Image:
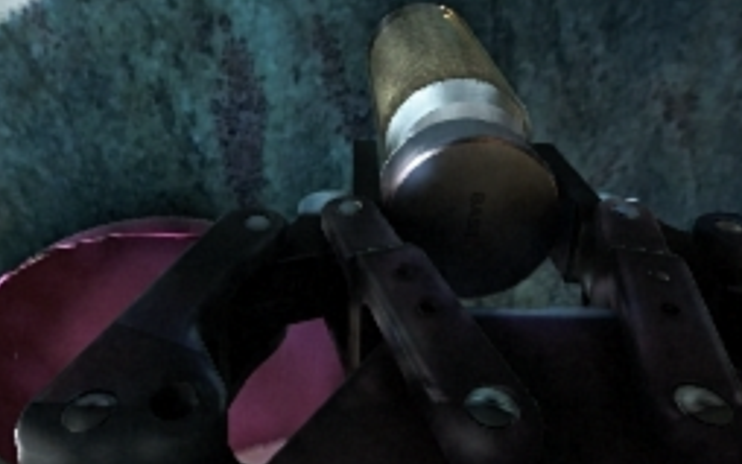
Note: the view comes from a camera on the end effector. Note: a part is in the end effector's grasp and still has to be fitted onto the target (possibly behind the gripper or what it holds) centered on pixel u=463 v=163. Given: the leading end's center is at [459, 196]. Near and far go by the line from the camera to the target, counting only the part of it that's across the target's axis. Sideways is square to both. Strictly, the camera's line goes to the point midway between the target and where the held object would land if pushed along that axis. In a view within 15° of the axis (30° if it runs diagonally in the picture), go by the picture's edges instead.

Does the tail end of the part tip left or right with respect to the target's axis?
Right

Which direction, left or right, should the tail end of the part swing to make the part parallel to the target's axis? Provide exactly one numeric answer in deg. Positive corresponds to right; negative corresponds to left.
-3.1

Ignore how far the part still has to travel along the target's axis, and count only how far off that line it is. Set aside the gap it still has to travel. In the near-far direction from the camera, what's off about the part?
It's too far from the camera.

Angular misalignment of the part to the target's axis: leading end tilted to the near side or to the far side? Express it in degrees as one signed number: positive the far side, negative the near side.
+5.7

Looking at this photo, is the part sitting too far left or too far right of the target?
It's sitting too far left.

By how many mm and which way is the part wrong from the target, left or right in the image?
4 mm left

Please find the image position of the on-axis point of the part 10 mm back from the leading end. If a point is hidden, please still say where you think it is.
[468, 216]

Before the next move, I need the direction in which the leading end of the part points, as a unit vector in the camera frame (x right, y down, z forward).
[-0.07, -0.30, 0.95]

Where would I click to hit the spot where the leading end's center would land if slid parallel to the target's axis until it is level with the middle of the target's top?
[453, 178]

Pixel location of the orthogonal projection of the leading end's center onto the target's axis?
[470, 180]
